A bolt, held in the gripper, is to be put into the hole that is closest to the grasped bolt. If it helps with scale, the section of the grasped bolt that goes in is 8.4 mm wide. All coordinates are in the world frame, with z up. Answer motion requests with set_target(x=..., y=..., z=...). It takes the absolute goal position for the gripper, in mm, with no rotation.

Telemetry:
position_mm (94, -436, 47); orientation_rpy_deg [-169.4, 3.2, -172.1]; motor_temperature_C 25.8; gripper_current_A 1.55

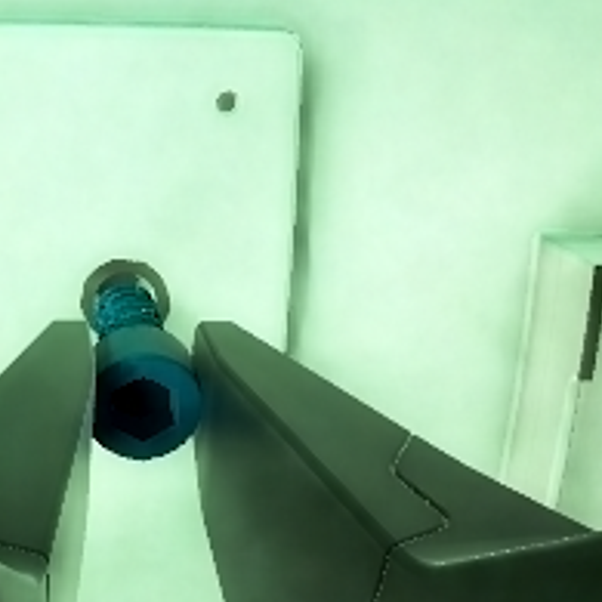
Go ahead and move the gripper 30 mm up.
set_target(x=94, y=-436, z=77)
